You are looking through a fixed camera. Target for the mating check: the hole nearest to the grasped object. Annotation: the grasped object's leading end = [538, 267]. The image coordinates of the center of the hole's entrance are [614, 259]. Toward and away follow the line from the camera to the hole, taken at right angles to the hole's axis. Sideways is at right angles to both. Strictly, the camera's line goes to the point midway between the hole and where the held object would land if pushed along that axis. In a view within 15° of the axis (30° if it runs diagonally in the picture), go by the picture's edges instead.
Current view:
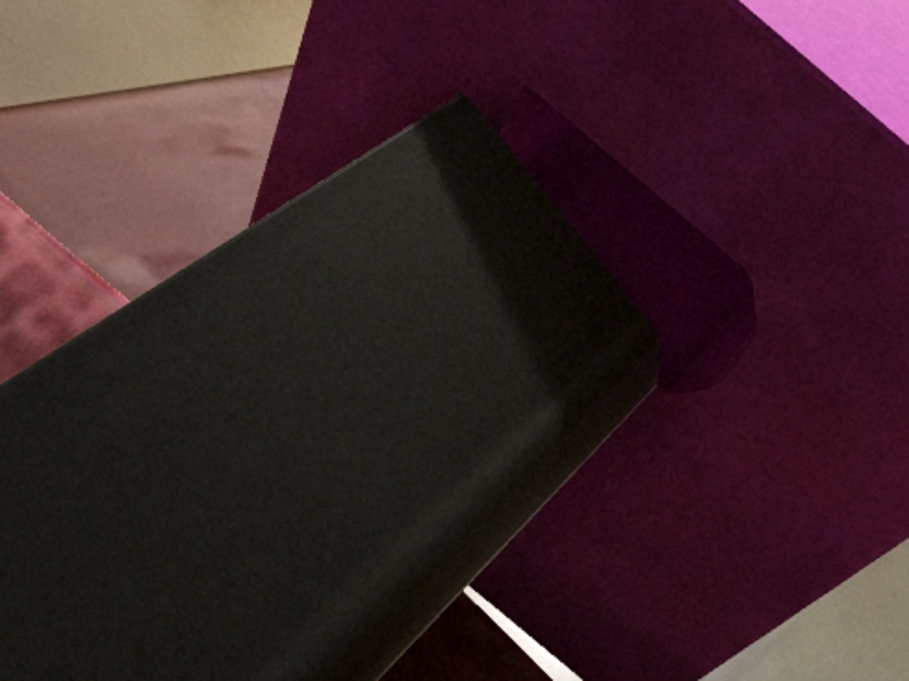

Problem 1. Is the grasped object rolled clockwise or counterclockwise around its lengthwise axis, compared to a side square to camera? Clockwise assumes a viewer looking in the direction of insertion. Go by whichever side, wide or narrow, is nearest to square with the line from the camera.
Clockwise
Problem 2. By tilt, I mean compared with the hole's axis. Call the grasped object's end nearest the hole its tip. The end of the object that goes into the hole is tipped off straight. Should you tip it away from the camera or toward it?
away
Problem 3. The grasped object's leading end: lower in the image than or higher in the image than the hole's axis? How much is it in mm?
Higher, 5 mm
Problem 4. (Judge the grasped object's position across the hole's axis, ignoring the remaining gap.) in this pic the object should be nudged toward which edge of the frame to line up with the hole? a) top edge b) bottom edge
b
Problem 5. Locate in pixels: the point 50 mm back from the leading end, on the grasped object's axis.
[176, 569]
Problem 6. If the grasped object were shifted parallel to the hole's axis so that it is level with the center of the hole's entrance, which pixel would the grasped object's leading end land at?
[576, 235]
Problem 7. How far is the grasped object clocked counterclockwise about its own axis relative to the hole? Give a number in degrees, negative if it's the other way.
-15
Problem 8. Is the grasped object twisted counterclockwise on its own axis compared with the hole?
No
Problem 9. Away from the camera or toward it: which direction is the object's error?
Away from the camera.
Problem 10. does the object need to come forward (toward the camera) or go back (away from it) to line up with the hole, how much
forward, 2 mm
